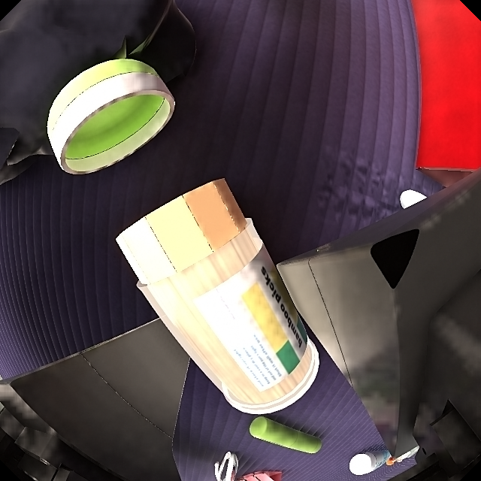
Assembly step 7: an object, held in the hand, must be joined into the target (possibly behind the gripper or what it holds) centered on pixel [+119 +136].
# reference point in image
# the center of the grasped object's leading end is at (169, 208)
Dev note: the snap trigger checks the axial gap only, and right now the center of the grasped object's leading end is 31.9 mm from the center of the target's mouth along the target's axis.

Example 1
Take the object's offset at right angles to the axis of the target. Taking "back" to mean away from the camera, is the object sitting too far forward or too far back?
too far forward
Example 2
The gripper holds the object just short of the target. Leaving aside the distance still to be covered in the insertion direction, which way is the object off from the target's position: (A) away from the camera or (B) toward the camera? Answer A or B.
B
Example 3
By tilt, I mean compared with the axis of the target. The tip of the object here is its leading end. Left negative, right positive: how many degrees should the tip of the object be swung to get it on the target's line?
-3.5°
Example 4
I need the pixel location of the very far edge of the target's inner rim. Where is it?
(129, 153)
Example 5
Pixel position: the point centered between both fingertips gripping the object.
(235, 294)
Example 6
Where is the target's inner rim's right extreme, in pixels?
(170, 108)
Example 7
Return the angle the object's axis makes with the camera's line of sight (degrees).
86.0°
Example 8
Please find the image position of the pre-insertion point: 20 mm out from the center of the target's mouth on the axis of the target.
(145, 182)
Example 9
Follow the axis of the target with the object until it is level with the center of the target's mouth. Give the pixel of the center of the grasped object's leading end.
(124, 130)
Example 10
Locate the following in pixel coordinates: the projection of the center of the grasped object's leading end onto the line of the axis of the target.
(163, 212)
